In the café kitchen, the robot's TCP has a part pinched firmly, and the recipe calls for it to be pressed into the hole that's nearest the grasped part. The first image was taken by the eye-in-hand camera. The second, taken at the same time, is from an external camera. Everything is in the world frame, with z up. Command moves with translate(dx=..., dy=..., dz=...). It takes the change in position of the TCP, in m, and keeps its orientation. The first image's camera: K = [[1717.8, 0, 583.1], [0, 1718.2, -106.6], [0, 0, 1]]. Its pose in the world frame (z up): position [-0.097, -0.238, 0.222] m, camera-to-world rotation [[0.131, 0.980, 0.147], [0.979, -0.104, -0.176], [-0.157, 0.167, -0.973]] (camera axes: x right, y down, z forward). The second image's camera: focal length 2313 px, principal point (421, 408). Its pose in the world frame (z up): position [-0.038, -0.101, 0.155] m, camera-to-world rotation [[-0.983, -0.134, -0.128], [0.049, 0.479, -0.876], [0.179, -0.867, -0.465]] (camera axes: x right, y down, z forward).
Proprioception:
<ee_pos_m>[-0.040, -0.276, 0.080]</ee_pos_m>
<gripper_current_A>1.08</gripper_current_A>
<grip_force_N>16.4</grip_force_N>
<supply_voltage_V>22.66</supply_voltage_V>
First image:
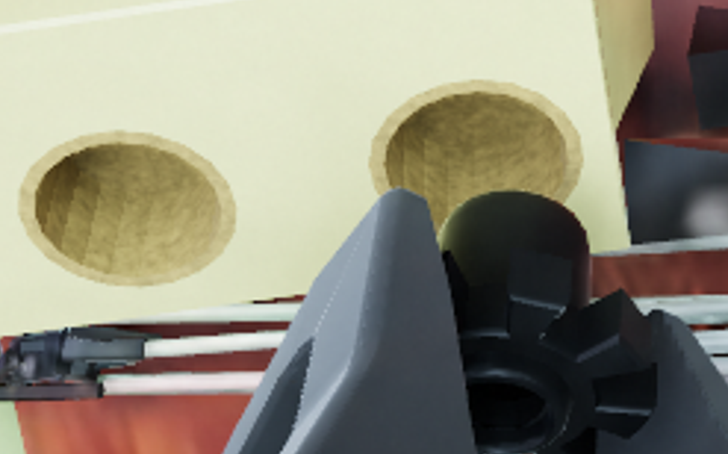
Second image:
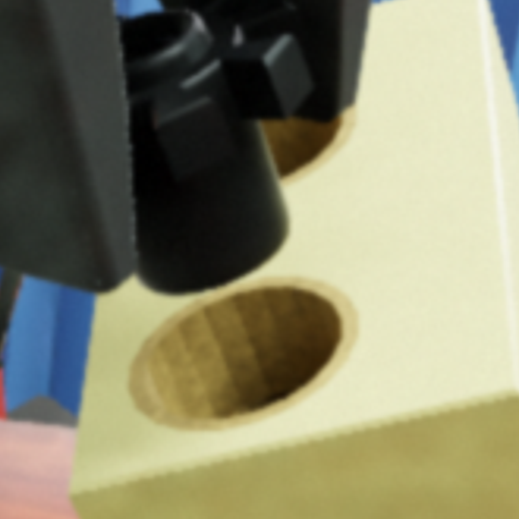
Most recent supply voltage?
22.66 V

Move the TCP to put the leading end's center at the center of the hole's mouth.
translate(dx=-0.004, dy=-0.006, dz=-0.011)

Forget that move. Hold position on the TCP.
translate(dx=0.000, dy=0.000, dz=0.000)
